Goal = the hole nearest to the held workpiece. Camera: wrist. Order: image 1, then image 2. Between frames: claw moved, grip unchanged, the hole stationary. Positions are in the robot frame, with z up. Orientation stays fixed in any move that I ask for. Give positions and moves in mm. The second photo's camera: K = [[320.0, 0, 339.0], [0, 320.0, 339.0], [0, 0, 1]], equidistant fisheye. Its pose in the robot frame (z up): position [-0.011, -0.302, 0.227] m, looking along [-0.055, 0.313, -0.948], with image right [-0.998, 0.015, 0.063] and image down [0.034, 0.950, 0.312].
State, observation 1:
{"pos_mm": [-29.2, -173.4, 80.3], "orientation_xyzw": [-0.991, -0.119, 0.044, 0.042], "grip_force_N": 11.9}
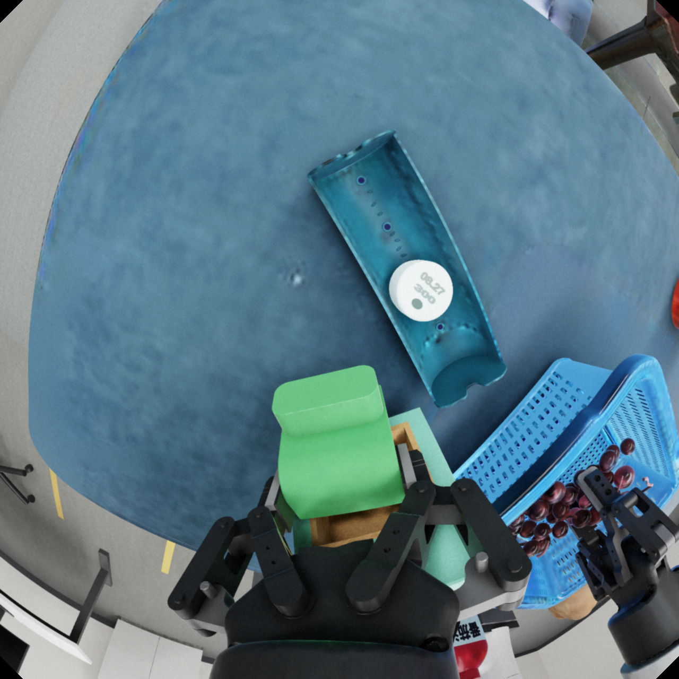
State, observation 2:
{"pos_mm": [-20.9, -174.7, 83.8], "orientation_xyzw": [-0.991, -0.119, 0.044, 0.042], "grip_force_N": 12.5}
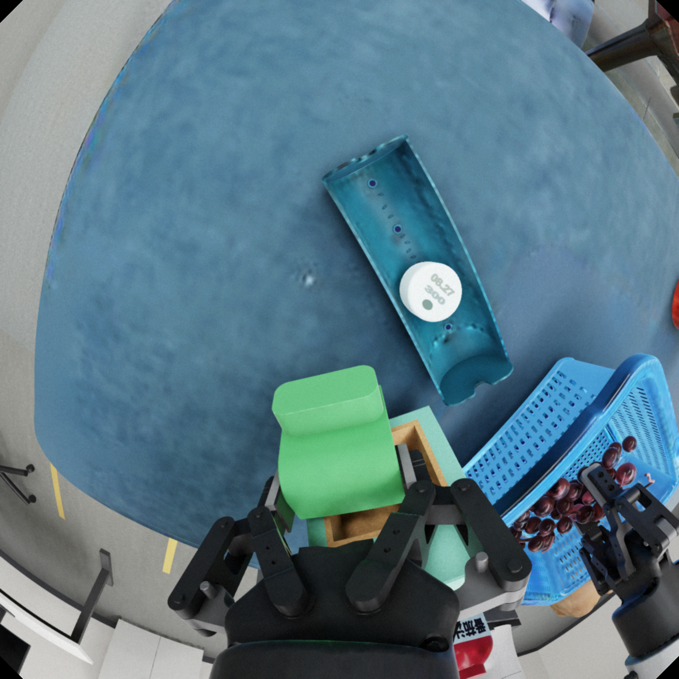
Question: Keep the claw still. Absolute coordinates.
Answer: [-20.9, -174.7, 83.8]
